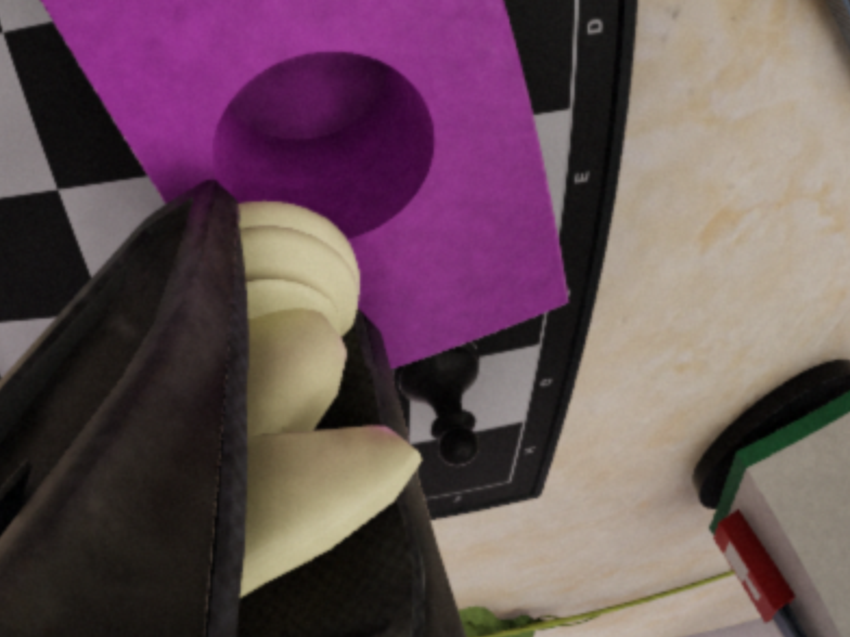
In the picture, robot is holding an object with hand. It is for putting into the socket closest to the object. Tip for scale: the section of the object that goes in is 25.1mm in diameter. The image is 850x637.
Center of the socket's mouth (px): (325, 155)
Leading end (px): (258, 280)
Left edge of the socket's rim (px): (213, 171)
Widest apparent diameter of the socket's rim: 224 px
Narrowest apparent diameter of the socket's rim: 189 px
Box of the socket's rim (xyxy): [212, 51, 434, 243]
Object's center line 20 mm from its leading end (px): (270, 400)
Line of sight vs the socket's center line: 33 degrees
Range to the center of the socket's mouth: 8.3 cm
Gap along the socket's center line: 3 mm
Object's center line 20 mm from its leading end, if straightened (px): (265, 404)
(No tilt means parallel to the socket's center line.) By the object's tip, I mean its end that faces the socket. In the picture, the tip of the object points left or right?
left
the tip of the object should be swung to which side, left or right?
right
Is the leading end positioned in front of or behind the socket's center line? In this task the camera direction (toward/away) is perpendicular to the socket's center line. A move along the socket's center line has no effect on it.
Behind
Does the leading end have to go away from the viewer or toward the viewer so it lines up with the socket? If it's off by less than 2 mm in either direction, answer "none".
Toward
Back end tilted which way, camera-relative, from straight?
Toward the camera.
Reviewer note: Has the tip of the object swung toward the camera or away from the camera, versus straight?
The tip has swung 2° away from the camera.
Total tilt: 2 degrees
